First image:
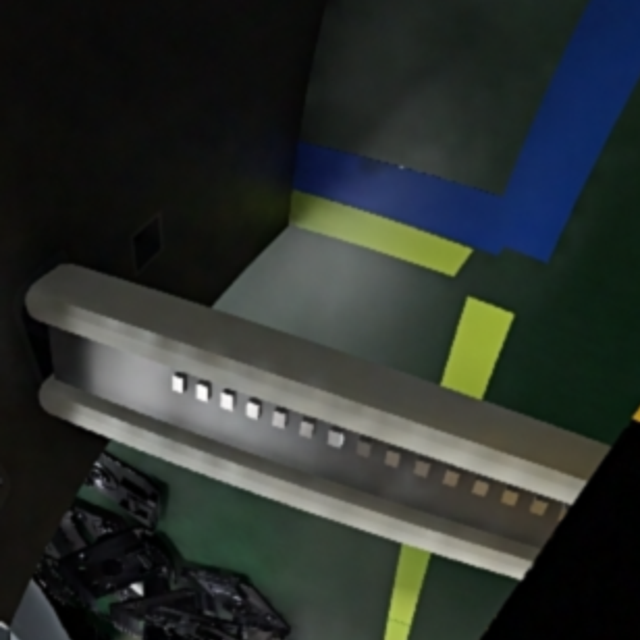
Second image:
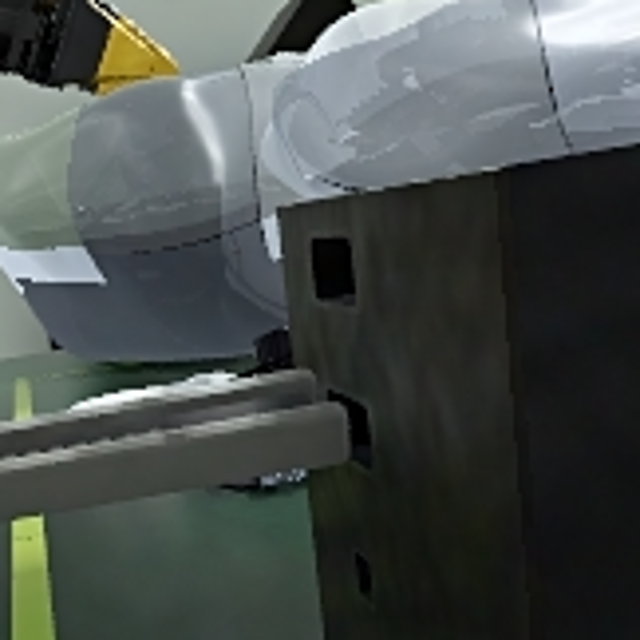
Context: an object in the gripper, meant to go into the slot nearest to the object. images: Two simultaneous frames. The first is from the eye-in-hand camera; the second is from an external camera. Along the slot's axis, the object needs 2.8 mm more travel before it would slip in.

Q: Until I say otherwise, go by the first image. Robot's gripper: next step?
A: Turn the object 12° counterclockwise, as seen from its tail end. Move the object 5 mm to the far side. Then push it straight in.
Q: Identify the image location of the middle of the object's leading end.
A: [47, 336]
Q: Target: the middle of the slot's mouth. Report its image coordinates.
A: [56, 337]
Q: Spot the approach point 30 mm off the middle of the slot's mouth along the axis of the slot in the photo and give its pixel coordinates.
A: [259, 415]
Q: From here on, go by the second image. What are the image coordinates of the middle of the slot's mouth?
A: [348, 427]
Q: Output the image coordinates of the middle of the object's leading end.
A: [332, 411]
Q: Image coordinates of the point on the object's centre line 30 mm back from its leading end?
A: [75, 457]
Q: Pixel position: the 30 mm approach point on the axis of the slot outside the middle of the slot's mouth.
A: [98, 465]
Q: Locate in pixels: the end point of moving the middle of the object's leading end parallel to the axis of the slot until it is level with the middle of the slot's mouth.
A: [356, 407]
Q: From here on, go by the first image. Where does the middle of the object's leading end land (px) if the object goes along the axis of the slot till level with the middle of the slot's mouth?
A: [32, 330]
